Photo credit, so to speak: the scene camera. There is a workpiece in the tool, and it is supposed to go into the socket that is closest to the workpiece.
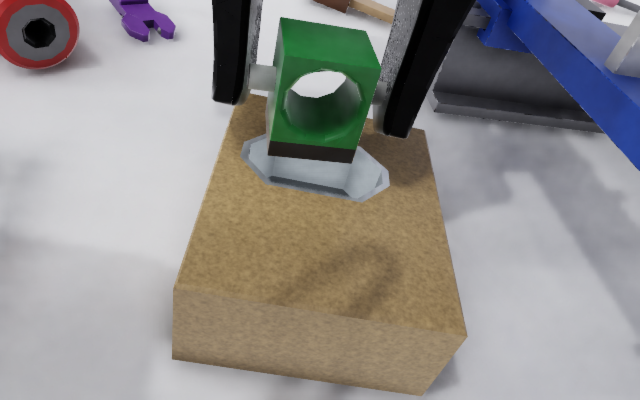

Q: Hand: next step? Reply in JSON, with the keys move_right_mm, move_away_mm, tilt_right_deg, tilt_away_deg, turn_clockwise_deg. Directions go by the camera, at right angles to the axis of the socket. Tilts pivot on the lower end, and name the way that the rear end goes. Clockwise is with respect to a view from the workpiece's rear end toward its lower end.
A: {"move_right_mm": 4.3, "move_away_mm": -2.0, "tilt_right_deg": 0, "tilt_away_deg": -1, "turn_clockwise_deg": 0}
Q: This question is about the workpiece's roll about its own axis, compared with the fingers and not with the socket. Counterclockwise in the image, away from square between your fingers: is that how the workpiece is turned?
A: Yes
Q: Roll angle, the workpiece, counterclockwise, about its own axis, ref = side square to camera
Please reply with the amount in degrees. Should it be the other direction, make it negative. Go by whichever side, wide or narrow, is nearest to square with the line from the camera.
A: 13
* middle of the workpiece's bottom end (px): [306, 137]
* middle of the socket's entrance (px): [316, 163]
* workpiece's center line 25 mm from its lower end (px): [326, 51]
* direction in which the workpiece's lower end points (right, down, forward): [-0.21, 0.73, 0.65]
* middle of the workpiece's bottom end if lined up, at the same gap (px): [321, 145]
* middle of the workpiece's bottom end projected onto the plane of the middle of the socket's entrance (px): [302, 155]
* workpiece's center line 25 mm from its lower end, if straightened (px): [327, 51]
